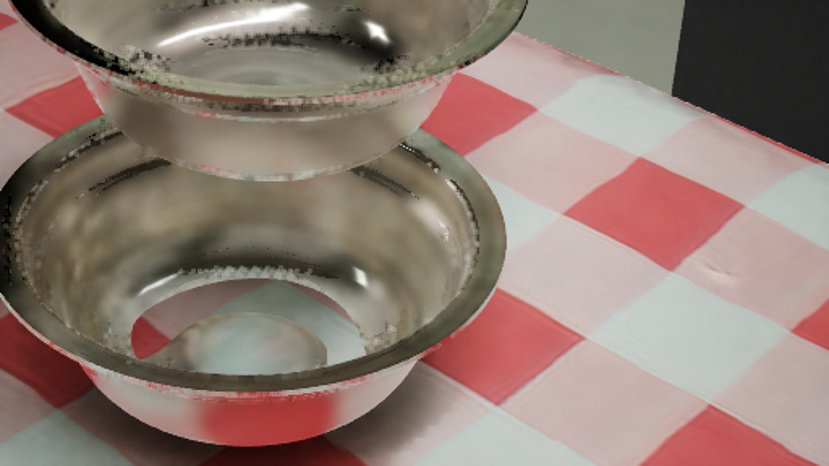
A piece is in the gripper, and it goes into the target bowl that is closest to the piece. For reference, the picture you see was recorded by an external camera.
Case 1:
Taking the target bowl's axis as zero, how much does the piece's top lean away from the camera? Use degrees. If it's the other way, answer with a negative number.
0

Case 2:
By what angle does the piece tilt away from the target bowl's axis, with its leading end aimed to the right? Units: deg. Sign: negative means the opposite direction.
-1

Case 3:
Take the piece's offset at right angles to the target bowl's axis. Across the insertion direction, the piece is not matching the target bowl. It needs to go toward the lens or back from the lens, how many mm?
Toward the lens, 33.2 mm.

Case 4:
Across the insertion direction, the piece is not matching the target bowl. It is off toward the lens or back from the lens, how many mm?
Back from the lens, 33.2 mm.
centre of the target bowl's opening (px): x=245, y=225
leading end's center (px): x=265, y=109
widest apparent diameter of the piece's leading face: 269 px
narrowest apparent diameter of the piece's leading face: 141 px
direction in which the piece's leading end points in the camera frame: [-0.06, 0.82, 0.58]
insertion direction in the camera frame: [-0.05, 0.81, 0.58]
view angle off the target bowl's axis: 55°

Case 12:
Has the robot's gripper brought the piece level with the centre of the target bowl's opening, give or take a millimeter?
no
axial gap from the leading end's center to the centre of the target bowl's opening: 14.8 mm
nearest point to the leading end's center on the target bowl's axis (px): x=245, y=178
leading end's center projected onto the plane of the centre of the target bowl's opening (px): x=265, y=155
